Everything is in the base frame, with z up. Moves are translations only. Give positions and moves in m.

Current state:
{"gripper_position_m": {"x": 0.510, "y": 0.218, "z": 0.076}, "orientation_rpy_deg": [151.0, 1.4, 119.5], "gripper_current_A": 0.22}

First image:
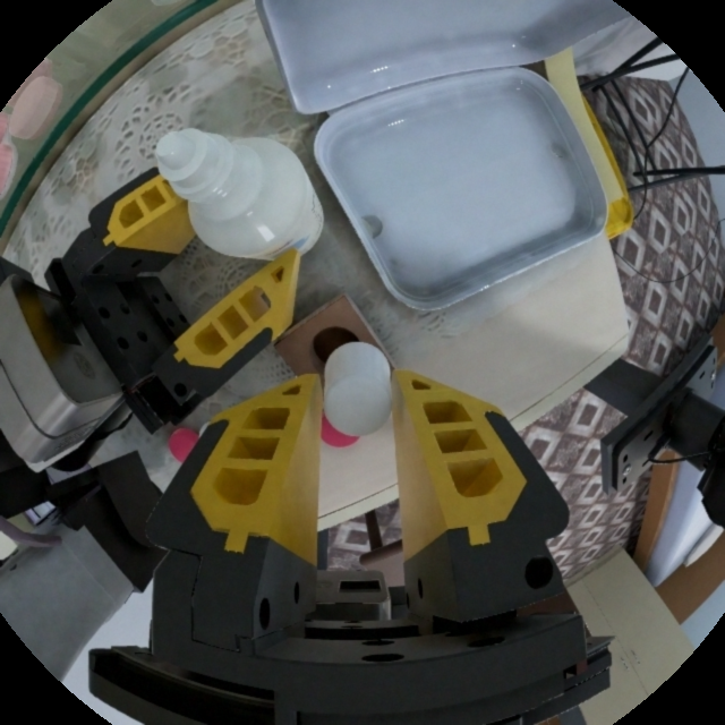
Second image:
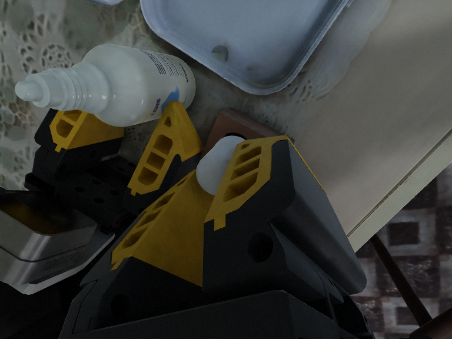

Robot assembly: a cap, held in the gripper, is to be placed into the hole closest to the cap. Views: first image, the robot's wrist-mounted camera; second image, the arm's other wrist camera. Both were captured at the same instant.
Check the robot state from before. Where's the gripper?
{"x": 0.510, "y": 0.218, "z": 0.076}
